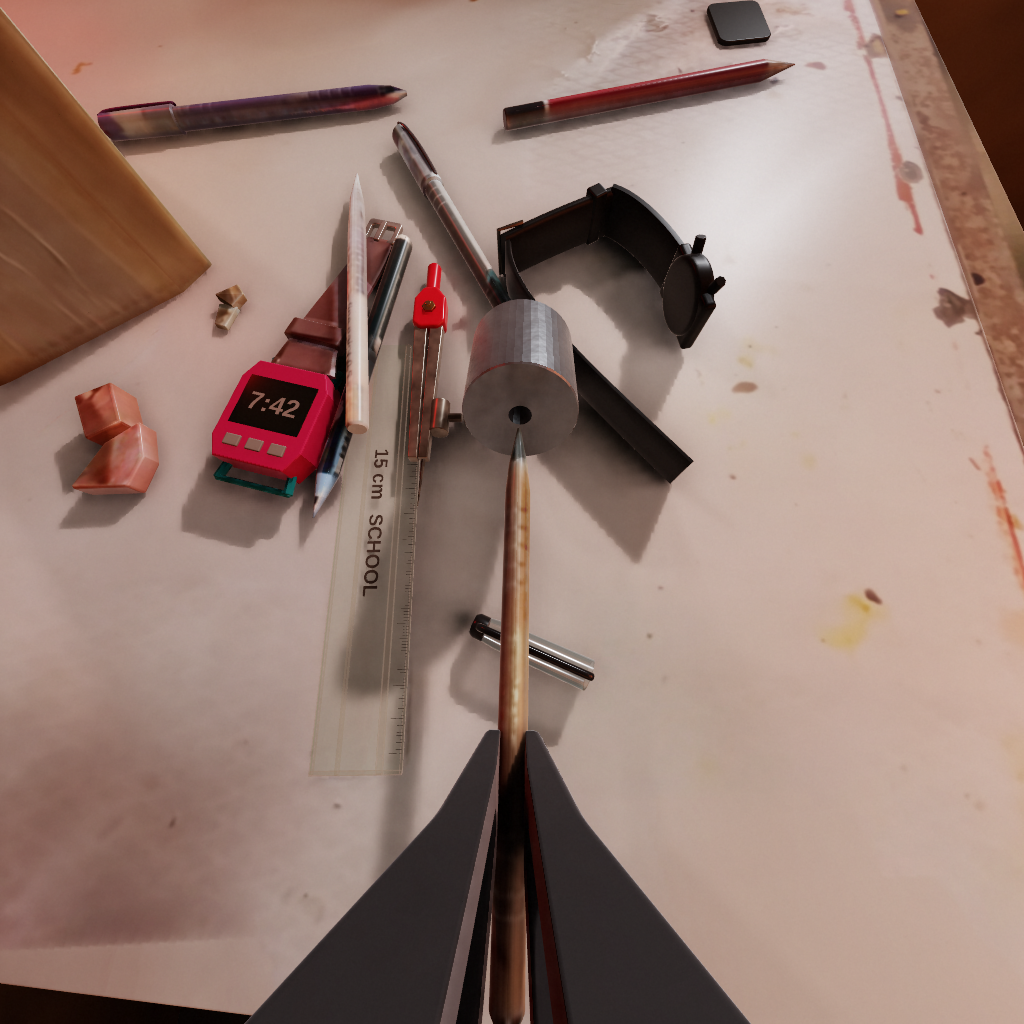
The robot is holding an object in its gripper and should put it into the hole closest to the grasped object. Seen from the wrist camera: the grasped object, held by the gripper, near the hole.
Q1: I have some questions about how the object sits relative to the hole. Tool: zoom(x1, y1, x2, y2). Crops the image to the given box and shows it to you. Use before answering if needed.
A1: zoom(420, 390, 570, 540)
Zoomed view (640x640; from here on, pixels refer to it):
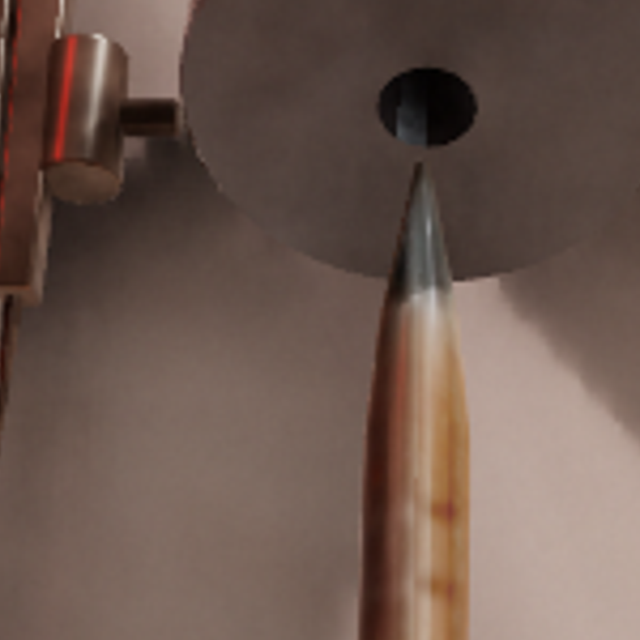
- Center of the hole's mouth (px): (427, 108)
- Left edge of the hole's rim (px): (376, 106)
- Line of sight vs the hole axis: 39°
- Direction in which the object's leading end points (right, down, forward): [0.03, -0.95, 0.32]
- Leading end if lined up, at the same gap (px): (426, 133)
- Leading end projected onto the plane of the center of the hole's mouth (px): (423, 139)
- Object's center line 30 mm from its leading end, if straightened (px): (411, 488)

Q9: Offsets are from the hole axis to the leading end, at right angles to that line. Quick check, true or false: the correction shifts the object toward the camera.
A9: True

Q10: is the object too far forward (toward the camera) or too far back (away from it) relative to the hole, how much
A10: too far back, 2.9 mm

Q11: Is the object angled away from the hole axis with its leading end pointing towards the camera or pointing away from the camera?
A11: Towards
